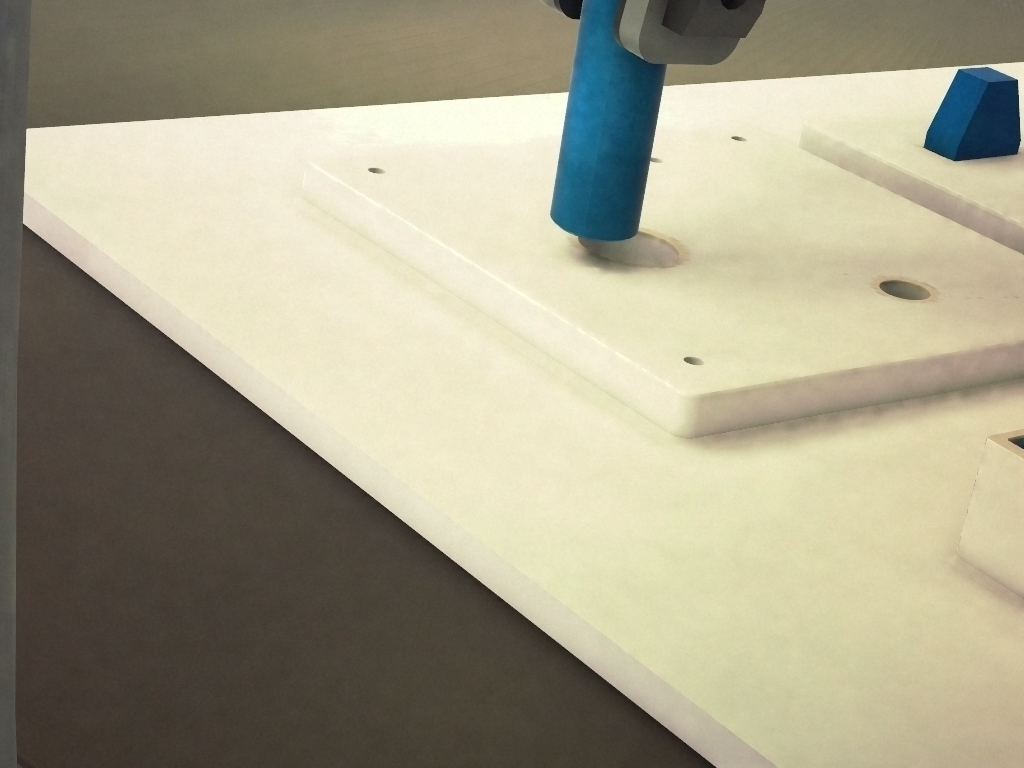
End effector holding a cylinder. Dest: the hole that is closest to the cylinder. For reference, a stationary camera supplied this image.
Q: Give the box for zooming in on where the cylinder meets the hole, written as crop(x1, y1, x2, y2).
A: crop(390, 0, 810, 420)
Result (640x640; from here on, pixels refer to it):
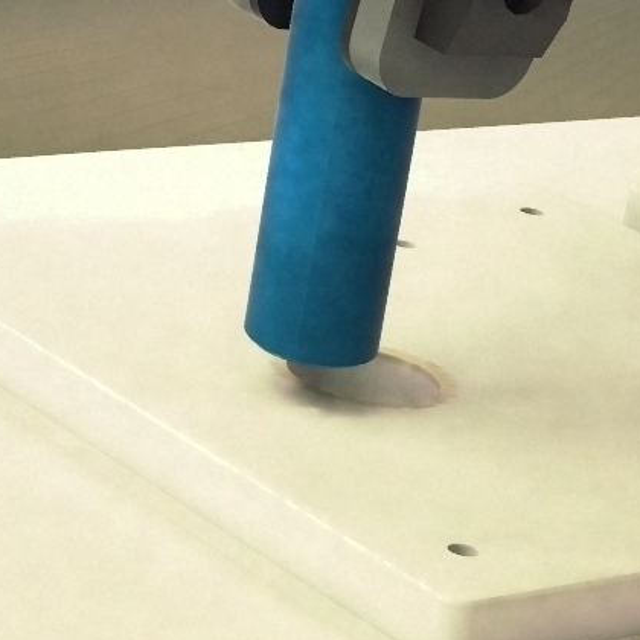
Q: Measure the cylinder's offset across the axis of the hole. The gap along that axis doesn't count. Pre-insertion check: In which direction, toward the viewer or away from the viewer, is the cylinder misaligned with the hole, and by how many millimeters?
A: Toward the viewer, 9.6 mm
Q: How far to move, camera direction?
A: 9.6 mm away from the camera.
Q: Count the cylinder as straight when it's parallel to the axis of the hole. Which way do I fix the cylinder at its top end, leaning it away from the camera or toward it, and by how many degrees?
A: Away from the camera, 2°
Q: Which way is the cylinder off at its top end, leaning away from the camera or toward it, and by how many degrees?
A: Toward the camera, 2°
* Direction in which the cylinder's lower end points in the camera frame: [-0.14, 0.90, 0.42]
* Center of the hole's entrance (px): [364, 373]
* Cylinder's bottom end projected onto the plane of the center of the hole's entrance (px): [301, 390]
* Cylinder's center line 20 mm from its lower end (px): [338, 175]
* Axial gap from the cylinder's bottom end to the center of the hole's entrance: 5.7 mm
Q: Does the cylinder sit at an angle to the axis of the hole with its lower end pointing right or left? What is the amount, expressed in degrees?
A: 0 degrees
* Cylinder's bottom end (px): [309, 344]
